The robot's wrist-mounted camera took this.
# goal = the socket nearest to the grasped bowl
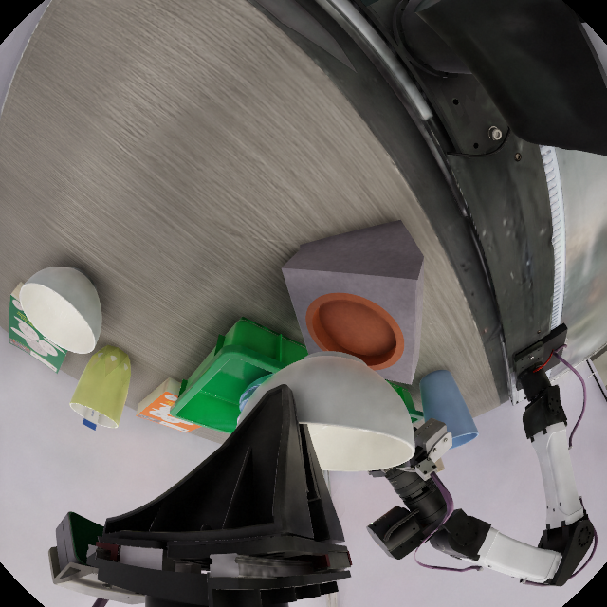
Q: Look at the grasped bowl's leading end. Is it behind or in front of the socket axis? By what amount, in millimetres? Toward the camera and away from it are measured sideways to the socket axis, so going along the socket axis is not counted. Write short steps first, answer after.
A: Leading end at (333, 371), socket at (352, 335)
Gap along the axis ≈ 40.5 mm
Pushed straight in, it lands at (352, 335)
Its miss has a component of 0.0 px away from the viewer
Scale that way ≈ 0.74 px/mm
Offset = 0.0 / 0.74 = 0.0 mm
Final answer: 0.0 mm

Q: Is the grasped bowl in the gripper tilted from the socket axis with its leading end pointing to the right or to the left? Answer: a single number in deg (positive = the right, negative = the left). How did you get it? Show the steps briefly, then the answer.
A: Leading end at (333, 371)
50 mm back along its center line: (325, 431)
If it were straight, that would be at (303, 424)
The difference has a component of 22.7 px to the right
At about 1.44 px/mm, that's 22.7 / 1.44 = 15.8 mm
Its rear end leans asin(15.8 / 50) = 18° that way, so its leading end points to the left
Final answer: -18

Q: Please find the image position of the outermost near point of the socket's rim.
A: (367, 306)

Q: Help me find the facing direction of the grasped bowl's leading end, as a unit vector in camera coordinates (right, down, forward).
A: [0.17, -0.70, 0.70]

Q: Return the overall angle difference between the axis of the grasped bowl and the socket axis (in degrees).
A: 18°
